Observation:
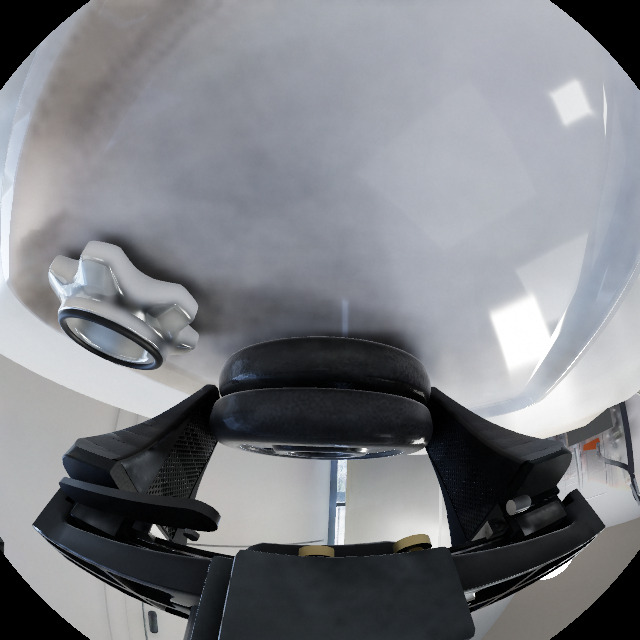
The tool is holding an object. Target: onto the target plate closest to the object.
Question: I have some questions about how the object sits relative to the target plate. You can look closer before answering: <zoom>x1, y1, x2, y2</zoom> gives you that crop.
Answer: <zoom>110, 230, 450, 570</zoom>
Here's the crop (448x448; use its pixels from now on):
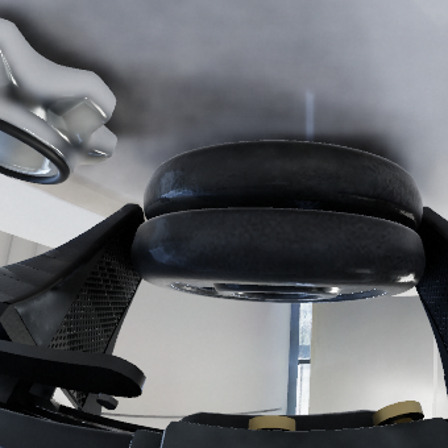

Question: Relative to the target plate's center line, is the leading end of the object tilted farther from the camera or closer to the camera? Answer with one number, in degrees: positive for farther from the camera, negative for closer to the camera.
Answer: 1

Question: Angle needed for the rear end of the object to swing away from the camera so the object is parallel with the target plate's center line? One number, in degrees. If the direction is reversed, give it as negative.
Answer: 1

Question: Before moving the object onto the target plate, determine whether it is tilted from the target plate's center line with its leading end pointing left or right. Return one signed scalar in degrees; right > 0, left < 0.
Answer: 0

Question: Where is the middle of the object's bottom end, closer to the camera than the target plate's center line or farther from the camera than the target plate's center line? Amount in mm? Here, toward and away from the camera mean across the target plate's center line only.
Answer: Hard to tell from this view: probably between 7 mm closer and 3 mm farther. A closer look or another angle would help.

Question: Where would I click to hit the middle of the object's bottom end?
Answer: (278, 248)

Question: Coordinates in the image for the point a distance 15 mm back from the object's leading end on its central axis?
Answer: (276, 293)

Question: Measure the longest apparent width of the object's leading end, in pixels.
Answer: 281 px

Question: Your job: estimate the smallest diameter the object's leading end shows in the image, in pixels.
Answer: 64 px

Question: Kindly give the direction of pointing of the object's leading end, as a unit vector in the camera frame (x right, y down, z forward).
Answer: [0.04, -0.84, 0.54]

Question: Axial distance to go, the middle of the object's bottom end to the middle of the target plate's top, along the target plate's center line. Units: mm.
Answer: 3 mm

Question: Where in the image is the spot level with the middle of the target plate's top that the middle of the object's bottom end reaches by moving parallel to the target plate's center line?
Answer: (279, 240)

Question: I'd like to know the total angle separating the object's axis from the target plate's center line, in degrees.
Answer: 2 deg
